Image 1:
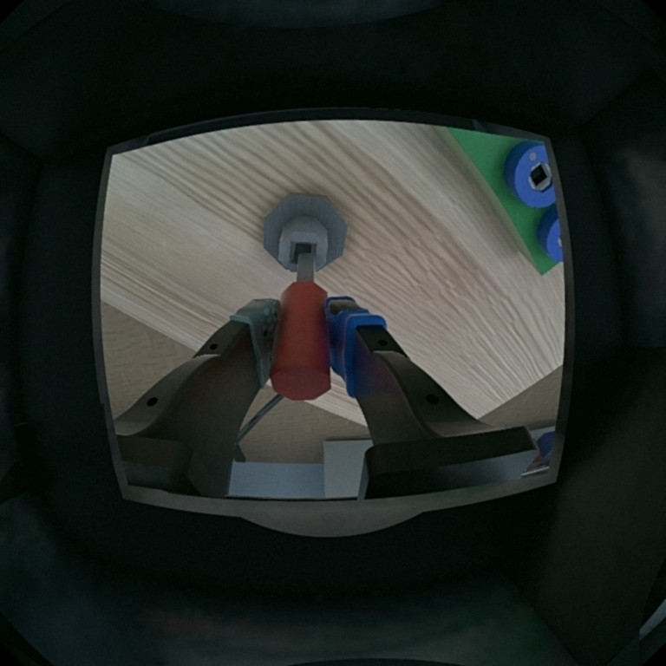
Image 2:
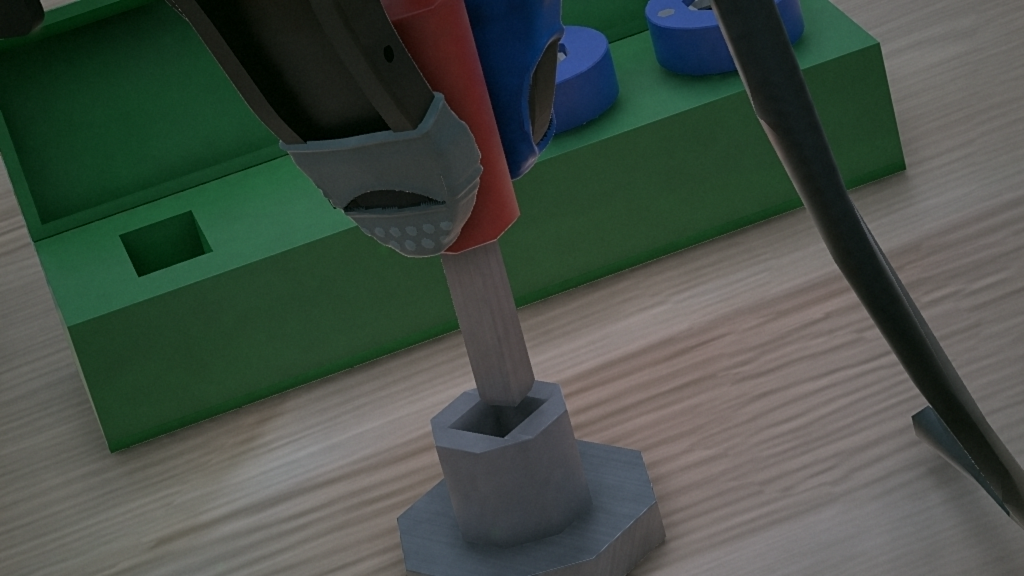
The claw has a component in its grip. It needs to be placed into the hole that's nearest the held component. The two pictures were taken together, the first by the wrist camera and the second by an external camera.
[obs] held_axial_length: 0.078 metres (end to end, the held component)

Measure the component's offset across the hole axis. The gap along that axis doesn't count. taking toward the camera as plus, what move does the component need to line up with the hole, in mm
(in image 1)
+1 mm
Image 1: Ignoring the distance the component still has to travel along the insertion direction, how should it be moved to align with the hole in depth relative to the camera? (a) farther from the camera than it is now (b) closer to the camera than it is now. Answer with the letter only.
b
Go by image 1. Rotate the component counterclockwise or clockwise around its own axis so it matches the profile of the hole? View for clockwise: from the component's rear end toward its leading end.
Clockwise
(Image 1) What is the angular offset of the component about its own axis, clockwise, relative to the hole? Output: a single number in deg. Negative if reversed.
-9
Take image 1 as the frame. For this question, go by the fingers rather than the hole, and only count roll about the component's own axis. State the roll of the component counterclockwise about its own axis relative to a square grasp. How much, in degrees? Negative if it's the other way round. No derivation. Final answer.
1
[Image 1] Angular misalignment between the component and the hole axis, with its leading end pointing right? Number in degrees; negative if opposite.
0
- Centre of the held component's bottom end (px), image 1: [307, 258]
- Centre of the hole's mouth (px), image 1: [302, 253]
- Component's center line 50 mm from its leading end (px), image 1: [303, 325]
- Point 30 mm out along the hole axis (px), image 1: [299, 287]
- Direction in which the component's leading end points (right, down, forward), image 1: [-0.04, -0.69, 0.73]
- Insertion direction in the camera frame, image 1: [-0.03, -0.68, 0.73]
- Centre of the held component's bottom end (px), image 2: [510, 397]
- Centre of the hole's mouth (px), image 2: [497, 413]
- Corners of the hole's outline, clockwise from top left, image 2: [451, 426], [492, 392], [544, 401], [503, 436]
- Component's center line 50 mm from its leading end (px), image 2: [441, 146]
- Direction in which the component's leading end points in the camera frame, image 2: [0.23, 0.87, 0.44]
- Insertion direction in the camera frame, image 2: [0.24, 0.87, 0.44]
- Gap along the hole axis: 2 mm
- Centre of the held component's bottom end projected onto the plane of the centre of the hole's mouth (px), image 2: [512, 407]
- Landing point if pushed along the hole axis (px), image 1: [307, 256]
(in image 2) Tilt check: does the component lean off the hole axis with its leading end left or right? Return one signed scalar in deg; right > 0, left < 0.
0
